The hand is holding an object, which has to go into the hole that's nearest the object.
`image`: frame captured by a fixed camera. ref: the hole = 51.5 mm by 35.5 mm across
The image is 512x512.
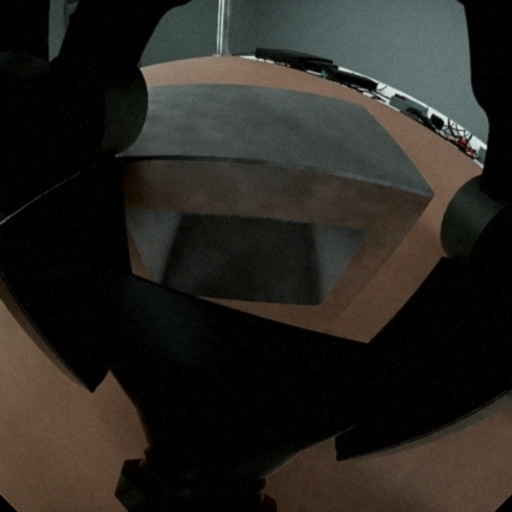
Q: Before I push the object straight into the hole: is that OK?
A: No. Tilt the object's rear end 10° right and 2° away from the camera, pivoting on its leading end. Turn it 6° counterclockwise, as seen from its rear end. Move the object 1.5 mm left. Then slide it straight in.
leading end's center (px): (240, 345)
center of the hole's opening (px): (240, 268)
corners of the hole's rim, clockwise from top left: (120, 208), (369, 230), (319, 305), (158, 291)
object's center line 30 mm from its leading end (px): (200, 483)
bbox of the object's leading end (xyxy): [107, 261, 396, 382]
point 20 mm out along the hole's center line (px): (232, 348)
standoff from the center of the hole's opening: 19.0 mm
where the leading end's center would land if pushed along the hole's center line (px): (246, 270)
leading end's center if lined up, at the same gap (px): (233, 344)
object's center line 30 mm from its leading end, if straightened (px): (230, 486)
